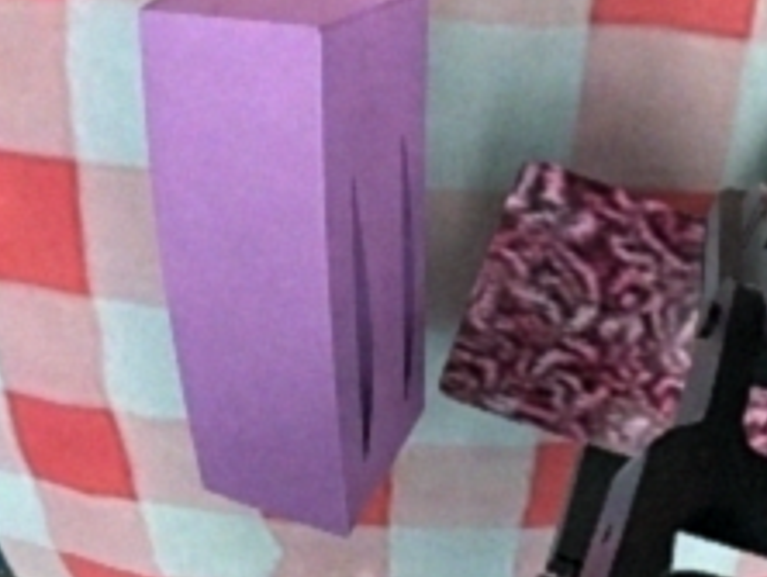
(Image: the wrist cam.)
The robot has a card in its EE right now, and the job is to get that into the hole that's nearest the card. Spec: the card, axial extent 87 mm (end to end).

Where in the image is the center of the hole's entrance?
[408, 271]

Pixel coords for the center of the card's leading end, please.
[477, 281]

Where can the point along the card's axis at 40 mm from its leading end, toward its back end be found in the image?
[675, 349]

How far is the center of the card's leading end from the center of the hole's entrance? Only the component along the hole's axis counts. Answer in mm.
13 mm

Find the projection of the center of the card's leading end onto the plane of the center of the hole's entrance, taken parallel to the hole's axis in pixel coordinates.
[409, 268]

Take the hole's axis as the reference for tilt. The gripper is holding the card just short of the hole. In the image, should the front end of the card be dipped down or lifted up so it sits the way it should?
down

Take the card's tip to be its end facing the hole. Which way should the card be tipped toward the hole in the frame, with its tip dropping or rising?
dropping

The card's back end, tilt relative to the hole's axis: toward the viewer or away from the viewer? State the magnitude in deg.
away, 14°

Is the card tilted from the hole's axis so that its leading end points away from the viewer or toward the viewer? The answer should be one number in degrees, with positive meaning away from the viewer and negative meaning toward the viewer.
-14

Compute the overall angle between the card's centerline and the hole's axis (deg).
18°

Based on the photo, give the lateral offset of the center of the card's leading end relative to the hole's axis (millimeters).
1 mm
